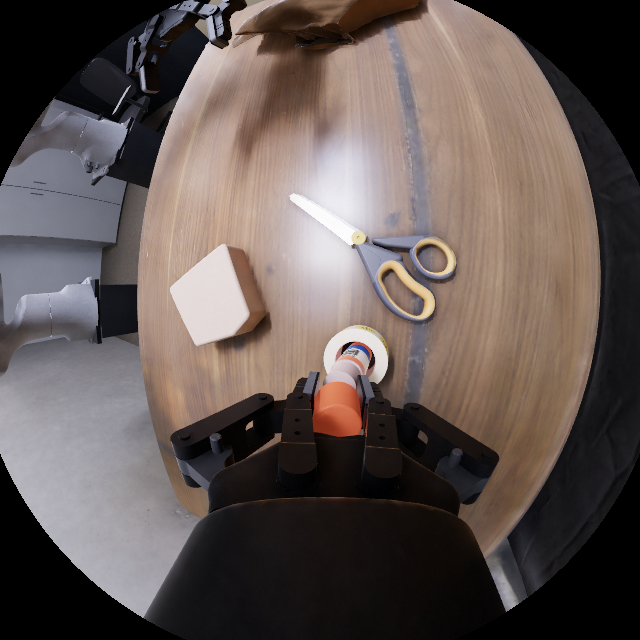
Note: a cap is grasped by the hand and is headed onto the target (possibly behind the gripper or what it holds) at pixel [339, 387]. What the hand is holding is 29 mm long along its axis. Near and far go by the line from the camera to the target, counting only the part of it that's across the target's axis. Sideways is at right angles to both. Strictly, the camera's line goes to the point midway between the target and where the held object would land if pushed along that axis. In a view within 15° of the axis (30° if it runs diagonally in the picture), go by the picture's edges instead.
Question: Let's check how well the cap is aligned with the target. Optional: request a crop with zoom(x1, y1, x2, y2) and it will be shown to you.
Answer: zoom(290, 350, 390, 450)
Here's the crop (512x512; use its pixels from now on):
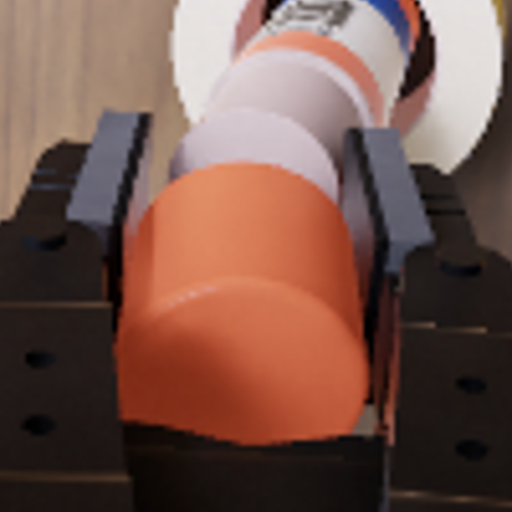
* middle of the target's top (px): (251, 194)
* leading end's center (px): (242, 258)
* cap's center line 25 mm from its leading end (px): (239, 372)
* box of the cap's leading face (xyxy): [133, 160, 352, 348]
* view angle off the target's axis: 25°
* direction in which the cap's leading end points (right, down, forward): [0.08, -0.17, 0.98]
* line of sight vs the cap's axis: 29°
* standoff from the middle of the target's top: 14.3 mm
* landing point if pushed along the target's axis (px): (267, 214)
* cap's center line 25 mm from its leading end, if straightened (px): (188, 354)
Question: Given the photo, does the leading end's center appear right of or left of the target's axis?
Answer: right
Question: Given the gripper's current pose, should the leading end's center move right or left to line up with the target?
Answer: left
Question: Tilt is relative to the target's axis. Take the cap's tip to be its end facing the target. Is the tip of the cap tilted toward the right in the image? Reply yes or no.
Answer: no
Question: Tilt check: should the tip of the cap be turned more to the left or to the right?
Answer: right
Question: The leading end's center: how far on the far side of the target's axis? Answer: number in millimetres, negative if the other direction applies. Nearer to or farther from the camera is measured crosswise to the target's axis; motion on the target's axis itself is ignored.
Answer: 1.6
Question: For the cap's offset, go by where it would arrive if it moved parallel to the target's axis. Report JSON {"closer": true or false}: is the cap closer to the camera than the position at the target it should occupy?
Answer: {"closer": false}
